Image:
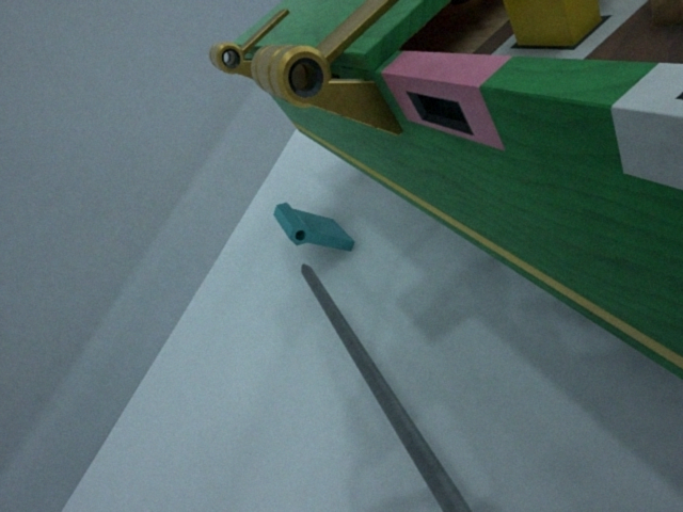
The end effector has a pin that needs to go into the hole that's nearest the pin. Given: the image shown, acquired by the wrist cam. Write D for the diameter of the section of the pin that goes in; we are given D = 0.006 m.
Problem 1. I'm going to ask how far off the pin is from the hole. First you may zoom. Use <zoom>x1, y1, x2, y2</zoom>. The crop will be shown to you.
<zoom>250, 220, 360, 330</zoom>
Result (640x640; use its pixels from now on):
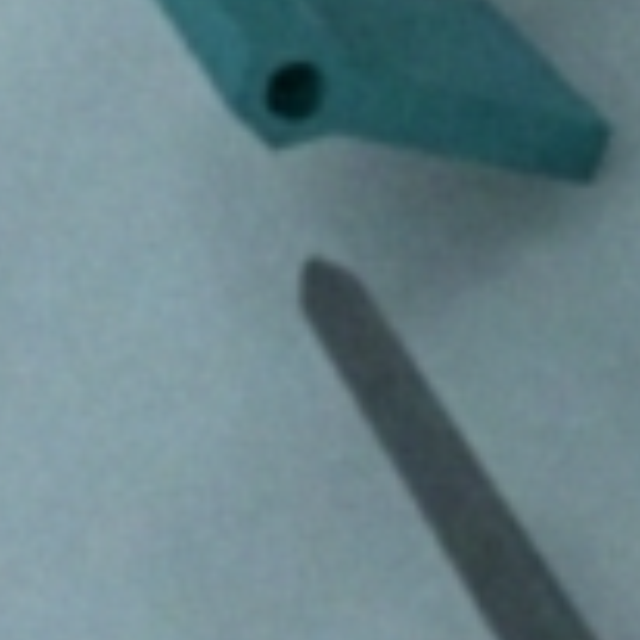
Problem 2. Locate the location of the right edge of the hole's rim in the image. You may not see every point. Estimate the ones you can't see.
[327, 86]
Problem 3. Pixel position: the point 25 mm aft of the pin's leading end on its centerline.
[392, 394]
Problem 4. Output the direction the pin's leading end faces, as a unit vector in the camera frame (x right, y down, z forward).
[-0.34, -0.39, 0.85]
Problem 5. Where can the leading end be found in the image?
[313, 267]
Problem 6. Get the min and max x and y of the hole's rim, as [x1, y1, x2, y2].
[264, 61, 327, 121]
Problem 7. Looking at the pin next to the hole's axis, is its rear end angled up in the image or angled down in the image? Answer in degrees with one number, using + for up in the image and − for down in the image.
4
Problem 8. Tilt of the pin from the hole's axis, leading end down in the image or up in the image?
down
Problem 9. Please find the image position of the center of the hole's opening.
[296, 91]
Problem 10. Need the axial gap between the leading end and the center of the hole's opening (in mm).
33.9
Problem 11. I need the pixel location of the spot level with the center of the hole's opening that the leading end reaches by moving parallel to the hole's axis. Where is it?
[214, 115]
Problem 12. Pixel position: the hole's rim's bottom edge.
[297, 121]
